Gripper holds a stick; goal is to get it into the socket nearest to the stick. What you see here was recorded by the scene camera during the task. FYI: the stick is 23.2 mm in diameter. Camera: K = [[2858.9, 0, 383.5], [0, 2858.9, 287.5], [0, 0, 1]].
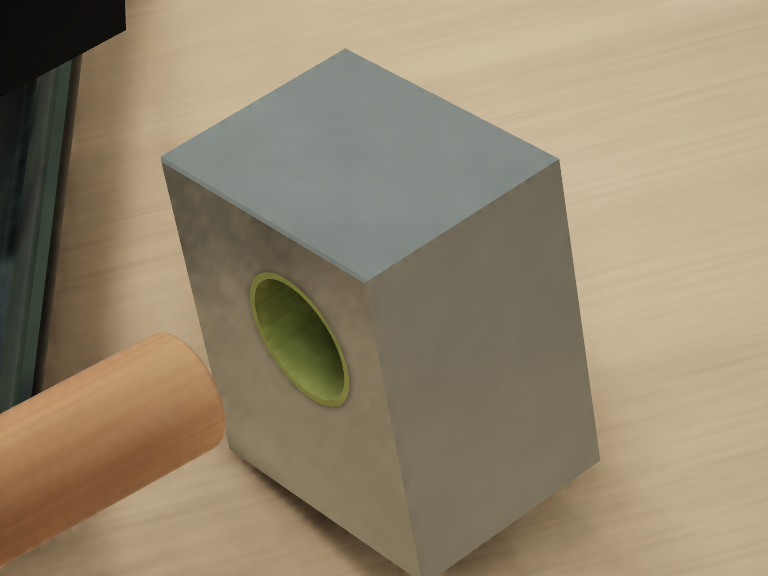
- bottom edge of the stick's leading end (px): x=220, y=444
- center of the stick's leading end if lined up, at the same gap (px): x=206, y=399
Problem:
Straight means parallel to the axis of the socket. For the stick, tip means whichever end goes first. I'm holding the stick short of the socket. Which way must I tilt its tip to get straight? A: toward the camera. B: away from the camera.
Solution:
A
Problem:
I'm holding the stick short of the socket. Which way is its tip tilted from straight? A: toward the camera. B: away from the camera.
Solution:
B
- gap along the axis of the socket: 21.6 mm
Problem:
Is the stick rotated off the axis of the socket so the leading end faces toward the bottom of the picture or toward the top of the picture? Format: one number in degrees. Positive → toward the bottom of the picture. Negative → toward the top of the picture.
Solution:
3.7
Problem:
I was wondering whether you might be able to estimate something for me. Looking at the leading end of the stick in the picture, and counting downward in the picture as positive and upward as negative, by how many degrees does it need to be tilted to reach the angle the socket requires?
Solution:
-3.7°
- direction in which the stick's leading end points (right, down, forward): [0.76, -0.41, 0.50]
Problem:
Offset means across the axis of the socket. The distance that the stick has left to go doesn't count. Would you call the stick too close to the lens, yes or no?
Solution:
No
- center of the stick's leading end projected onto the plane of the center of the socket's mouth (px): x=281, y=329
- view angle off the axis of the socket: 65.3°
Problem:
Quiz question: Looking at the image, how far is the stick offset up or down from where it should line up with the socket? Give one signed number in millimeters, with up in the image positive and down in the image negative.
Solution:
+3.3 mm
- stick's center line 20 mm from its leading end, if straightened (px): x=100, y=444
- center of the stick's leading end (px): x=189, y=388
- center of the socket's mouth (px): x=298, y=339
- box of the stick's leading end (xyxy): [150, 329, 228, 446]
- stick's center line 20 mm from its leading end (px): x=98, y=436
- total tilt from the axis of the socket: 5.1°
